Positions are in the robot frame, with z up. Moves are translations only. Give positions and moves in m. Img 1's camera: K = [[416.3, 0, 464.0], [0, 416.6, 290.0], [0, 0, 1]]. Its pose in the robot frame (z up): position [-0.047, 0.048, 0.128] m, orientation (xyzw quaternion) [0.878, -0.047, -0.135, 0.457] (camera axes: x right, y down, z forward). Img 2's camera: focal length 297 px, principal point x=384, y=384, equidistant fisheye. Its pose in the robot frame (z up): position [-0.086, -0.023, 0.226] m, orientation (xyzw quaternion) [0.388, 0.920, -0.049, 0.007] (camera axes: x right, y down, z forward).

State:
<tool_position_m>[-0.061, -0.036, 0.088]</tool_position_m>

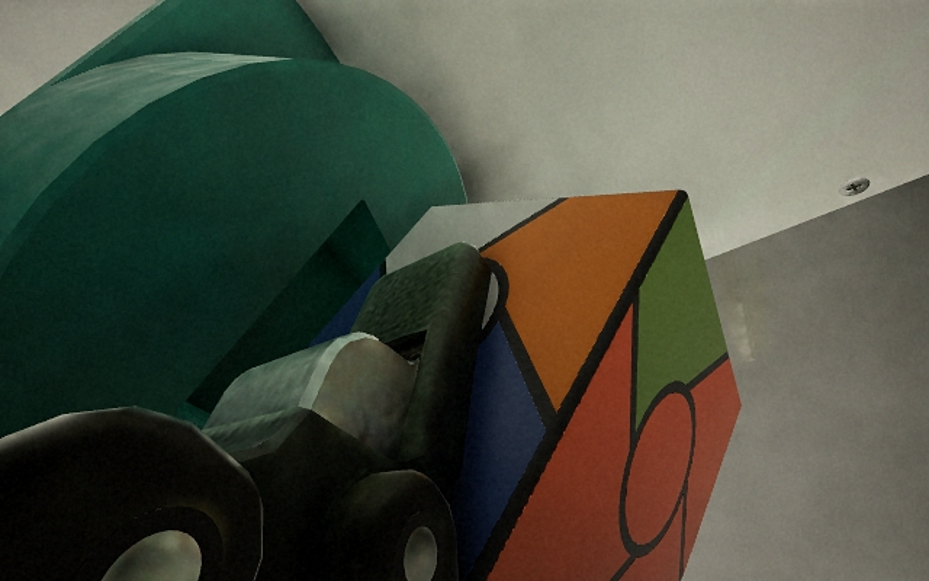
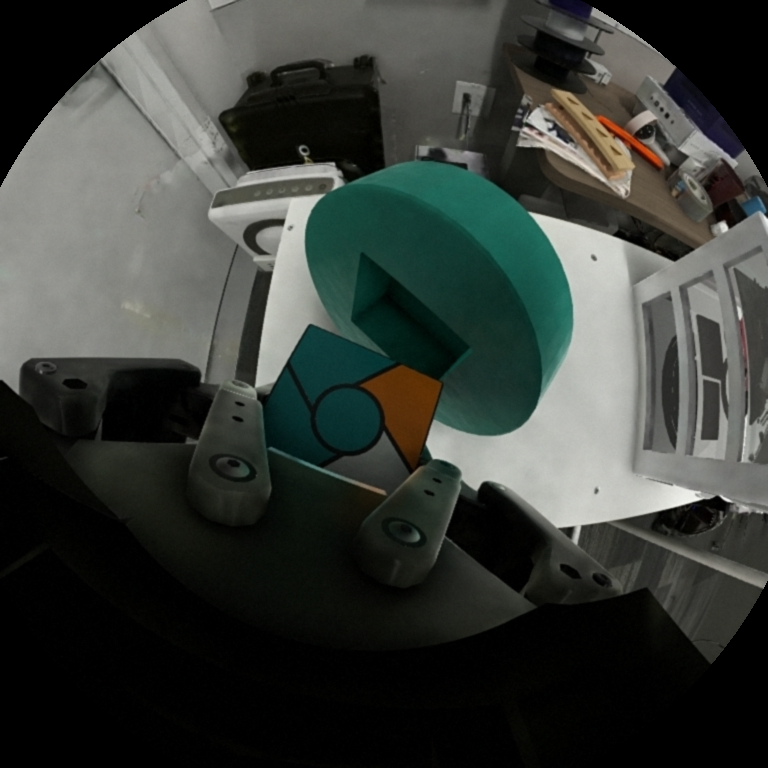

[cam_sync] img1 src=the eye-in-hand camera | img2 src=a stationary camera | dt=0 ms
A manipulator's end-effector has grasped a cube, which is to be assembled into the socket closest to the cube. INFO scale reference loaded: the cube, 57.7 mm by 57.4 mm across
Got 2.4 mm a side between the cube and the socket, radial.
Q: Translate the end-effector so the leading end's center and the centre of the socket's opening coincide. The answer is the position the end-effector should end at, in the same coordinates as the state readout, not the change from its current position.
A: [-0.089, -0.041, 0.084]
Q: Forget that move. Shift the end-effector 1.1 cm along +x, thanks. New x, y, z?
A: [-0.050, -0.036, 0.088]
